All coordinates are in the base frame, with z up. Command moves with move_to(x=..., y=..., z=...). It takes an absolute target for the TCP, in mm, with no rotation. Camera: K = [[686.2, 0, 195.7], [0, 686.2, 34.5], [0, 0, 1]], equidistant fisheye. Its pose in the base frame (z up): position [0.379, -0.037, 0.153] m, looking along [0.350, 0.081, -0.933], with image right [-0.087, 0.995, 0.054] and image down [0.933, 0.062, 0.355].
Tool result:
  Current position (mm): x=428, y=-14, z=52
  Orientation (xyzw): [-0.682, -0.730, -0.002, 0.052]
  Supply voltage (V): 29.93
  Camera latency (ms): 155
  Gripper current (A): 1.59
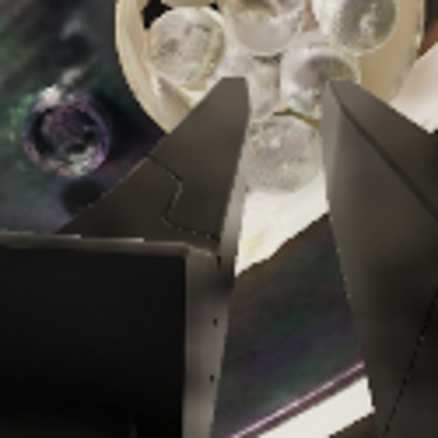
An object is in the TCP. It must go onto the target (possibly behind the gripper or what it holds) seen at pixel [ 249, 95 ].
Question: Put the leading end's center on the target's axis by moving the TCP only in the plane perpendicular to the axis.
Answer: move_to(x=425, y=-17, z=52)
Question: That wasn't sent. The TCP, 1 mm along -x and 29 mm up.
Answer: move_to(x=427, y=-14, z=81)
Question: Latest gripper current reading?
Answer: 1.59 A
